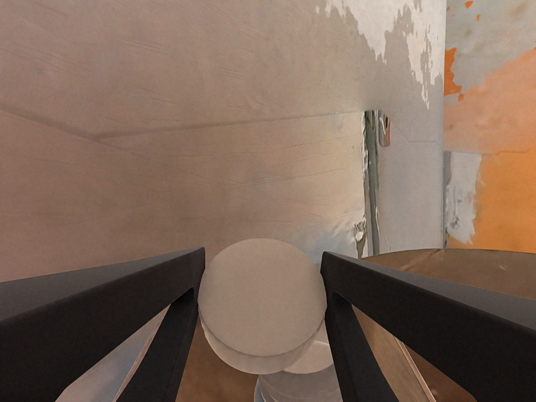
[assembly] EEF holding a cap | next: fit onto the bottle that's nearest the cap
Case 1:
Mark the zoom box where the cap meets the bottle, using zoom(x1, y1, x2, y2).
zoom(140, 142, 400, 402)
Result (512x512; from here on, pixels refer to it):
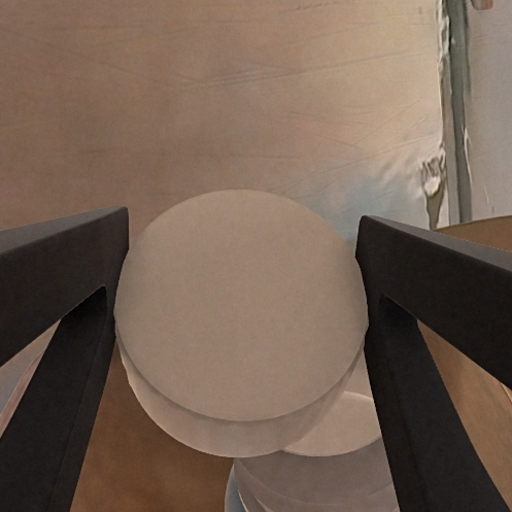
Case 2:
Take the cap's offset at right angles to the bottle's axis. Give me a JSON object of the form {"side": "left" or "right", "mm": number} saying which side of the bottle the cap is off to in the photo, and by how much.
{"side": "left", "mm": 12.6}
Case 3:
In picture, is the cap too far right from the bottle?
No
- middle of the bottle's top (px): (318, 368)
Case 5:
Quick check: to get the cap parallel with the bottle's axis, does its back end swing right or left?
left
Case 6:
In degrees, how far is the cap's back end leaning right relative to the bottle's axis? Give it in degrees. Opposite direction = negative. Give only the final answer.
11
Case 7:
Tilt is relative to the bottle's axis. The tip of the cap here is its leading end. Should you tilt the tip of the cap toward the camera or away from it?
toward
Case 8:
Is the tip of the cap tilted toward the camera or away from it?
away
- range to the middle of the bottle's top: 10.1 cm
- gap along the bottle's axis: 11.2 mm
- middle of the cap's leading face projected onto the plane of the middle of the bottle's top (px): (250, 373)
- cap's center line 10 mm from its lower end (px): (242, 294)
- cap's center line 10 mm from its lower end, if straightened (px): (228, 277)
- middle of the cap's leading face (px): (239, 324)
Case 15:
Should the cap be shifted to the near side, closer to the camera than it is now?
Yes
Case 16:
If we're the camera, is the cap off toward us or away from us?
away from us
